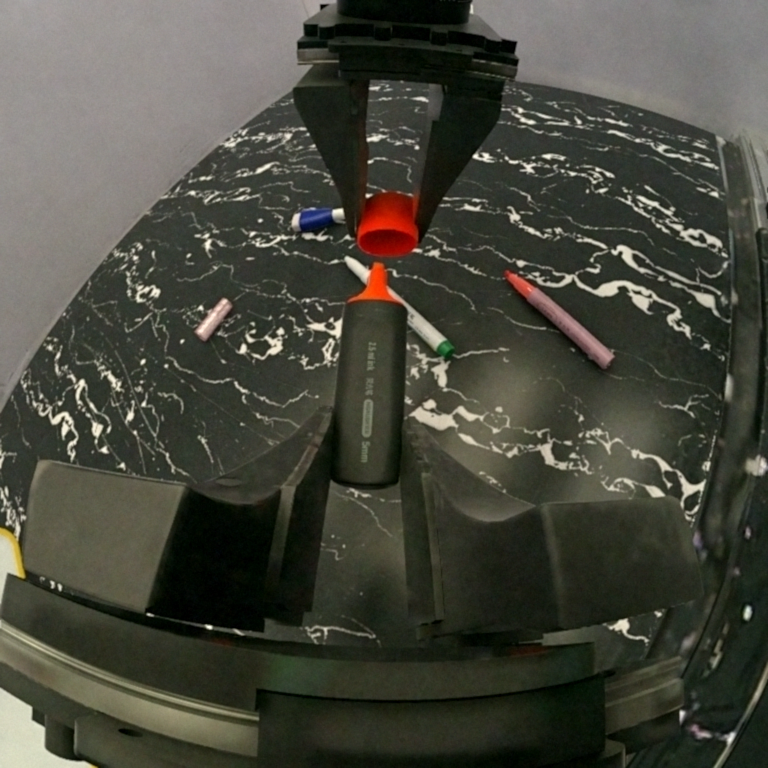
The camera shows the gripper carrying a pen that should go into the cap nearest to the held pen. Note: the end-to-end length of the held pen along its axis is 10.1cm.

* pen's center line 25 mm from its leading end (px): (375, 306)

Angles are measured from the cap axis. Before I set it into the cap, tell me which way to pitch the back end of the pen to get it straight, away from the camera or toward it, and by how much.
Toward the camera by 5°
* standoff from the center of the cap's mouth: 2.9 mm

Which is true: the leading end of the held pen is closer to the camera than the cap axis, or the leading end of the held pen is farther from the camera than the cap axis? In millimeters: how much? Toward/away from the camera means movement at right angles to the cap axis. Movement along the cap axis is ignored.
10.1 mm farther
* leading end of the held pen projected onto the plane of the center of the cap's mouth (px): (379, 258)
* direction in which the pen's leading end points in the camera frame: [0.05, -0.91, 0.42]
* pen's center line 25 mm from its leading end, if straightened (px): (375, 303)
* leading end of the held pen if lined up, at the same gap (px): (387, 247)
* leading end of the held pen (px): (378, 262)
